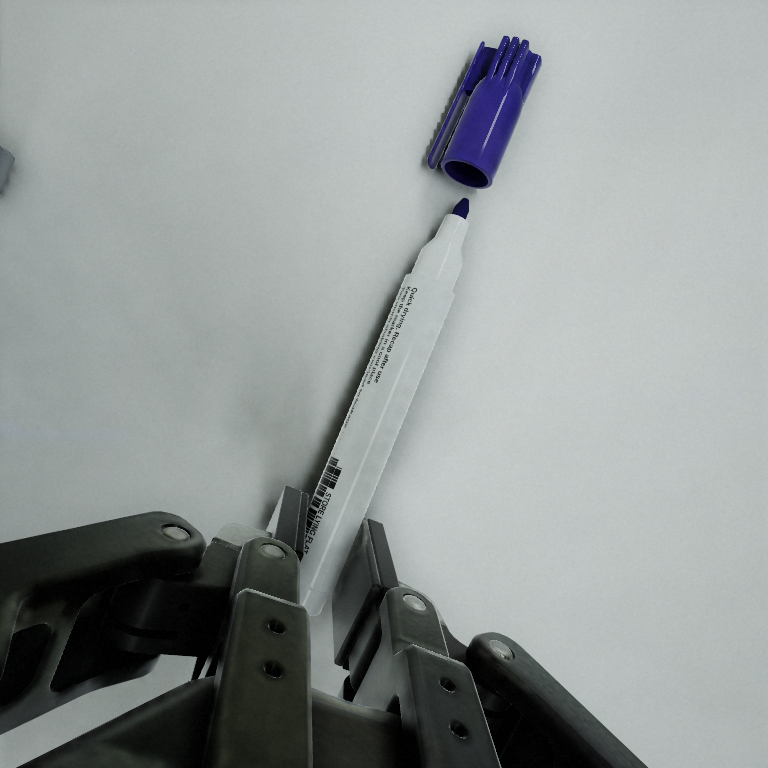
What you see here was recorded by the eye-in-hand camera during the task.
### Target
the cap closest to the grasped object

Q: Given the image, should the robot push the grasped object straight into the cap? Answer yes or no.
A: No. Tilt the grasped object's back end 5° further from the camera, pivoting on its leading end. Shift the grasped object 2.7 mm to the left and 3.7 mm nearer to the camera. Then push it straight in.
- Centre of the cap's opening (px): [466, 174]
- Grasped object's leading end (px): [466, 198]
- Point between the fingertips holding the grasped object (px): [320, 536]
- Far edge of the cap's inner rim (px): [462, 183]
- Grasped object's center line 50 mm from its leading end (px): [401, 355]
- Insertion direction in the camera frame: [0.39, -0.92, 0.04]
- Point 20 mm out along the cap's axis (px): [438, 238]
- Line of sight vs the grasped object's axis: 63°
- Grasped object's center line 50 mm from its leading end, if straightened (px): [398, 356]
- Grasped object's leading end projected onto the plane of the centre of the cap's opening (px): [472, 183]
